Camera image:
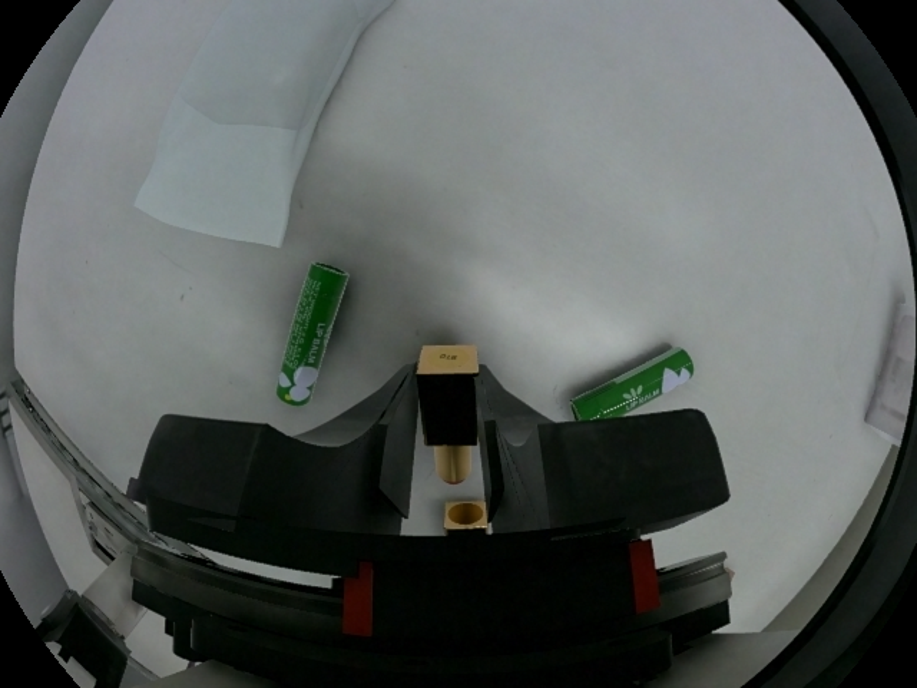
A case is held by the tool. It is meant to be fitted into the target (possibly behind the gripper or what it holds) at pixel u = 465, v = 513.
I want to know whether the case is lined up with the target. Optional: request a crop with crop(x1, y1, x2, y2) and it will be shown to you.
crop(330, 340, 580, 590)
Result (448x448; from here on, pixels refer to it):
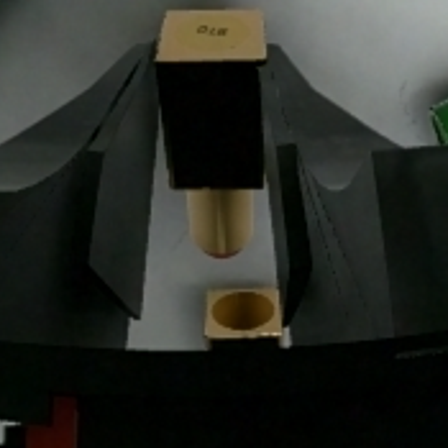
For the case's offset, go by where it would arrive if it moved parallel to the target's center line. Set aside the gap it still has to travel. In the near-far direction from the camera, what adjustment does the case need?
Move it farther from the camera.
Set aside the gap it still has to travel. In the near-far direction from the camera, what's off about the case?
It's too near the camera.
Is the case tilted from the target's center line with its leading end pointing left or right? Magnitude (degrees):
left, 0.7 degrees
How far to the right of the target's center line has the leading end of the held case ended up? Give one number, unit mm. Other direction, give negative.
-4.9
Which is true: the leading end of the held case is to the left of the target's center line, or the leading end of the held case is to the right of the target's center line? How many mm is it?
left, 4.9 mm
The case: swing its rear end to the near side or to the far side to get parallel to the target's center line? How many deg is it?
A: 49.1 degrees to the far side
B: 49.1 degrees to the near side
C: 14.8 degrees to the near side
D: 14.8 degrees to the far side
D
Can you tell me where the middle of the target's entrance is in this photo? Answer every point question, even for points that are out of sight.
(243, 310)
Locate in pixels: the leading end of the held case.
(222, 243)
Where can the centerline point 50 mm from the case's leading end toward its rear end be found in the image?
(215, 99)
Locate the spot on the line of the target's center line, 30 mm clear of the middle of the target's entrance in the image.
(239, 229)
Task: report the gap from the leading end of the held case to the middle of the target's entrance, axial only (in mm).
27.3 mm
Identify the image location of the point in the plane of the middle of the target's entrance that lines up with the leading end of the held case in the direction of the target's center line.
(226, 316)
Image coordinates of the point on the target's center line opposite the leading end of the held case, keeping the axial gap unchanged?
(239, 237)
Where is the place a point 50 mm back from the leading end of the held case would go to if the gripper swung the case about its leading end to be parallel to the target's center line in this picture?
(212, 76)
